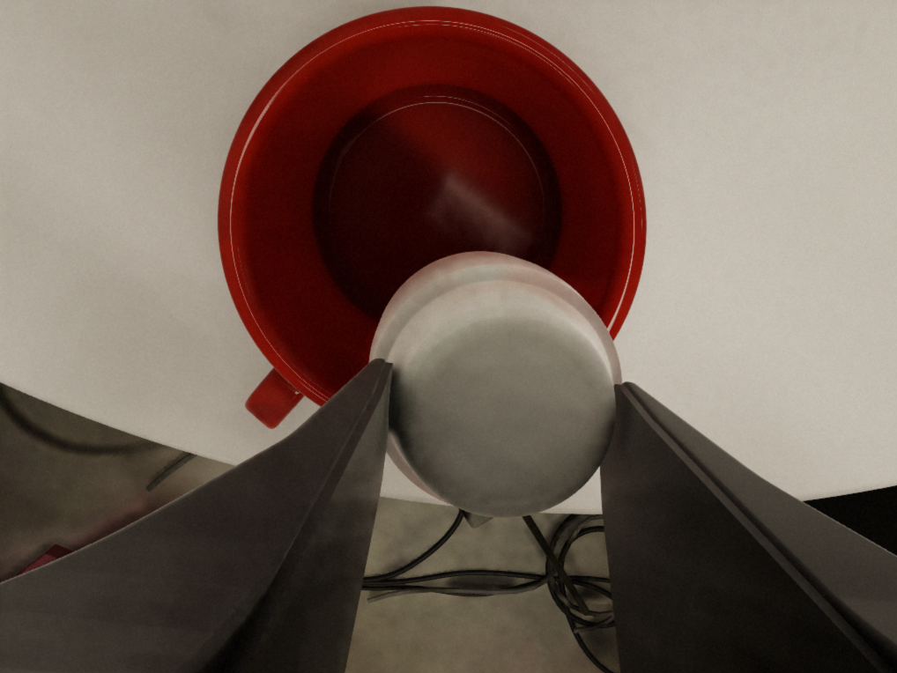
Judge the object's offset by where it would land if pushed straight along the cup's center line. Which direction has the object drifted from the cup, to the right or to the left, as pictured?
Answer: It has drifted to the right.
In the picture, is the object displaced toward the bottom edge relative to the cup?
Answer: Yes
